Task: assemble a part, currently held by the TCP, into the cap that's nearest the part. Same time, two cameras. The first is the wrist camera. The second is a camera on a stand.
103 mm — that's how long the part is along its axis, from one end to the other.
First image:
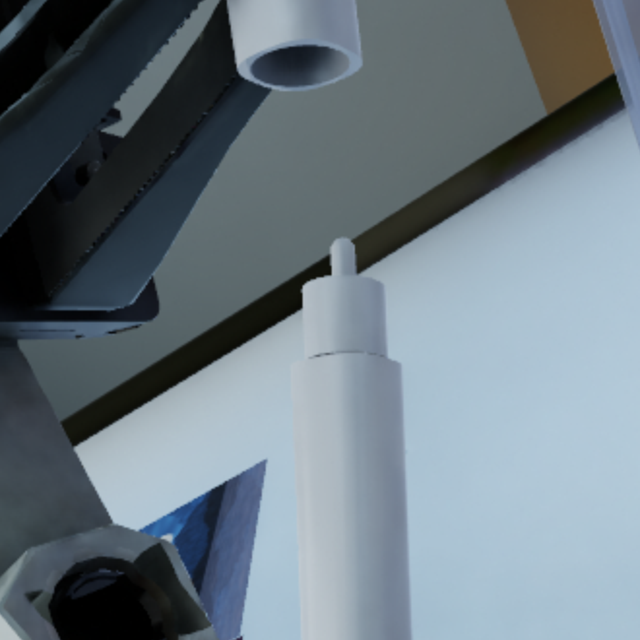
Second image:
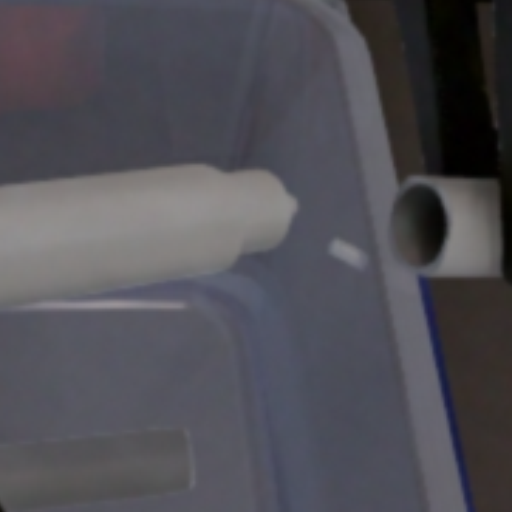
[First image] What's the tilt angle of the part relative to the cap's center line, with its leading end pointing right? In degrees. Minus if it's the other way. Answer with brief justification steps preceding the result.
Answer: Leading end at (342, 238)
30 mm back along its center line: (351, 481)
If it were straight, that would be at (372, 477)
The difference has a component of 21.0 px left
At about 7.73 px/mm, that's 21.0 / 7.73 = 2.7 mm
Its rear end leans asin(2.7 / 30) = 5° that way, so its leading end points right
Answer: 5
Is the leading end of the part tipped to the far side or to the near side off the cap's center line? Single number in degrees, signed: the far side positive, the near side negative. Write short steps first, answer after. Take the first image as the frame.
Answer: If it were straight, the part would be seen about 81° from end-on
It's seen about 68° from end-on
Its rear end leans 81 - 68 = 13° to the near side, so its leading end points to the far side
Answer: 13
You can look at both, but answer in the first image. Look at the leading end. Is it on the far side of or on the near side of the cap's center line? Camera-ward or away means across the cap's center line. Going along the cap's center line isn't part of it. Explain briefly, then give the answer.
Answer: The first image: leading end at (342, 238), cap at (300, 67)
The second image: leading end at (294, 204), cap at (419, 225)
Let g be the gap along the axis, d the offset away from the first image's camera, and s the offset to the right in the first image
s ≈ 2.2 mm
In the first image it looks 17.8 mm out along the axis: 0.94 g + 0.34 d = 17.8
In the second image it looks -2.3 mm across the axis (down is positive): -0.81 d + 0.59 s = -2.3
Solving: g = 17.3 mm, d = 4.4 mm
Answer: Far side
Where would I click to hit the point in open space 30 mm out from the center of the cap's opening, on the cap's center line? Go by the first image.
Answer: (337, 345)
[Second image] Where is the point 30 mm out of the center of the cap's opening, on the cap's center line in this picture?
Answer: (230, 221)
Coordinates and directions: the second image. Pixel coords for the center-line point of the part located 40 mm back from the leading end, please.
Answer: (56, 239)
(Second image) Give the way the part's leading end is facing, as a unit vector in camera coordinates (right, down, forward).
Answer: [0.65, -0.11, 0.75]
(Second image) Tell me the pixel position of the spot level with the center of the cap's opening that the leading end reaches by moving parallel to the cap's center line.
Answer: (398, 208)
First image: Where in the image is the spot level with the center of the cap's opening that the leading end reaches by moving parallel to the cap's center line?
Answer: (322, 81)
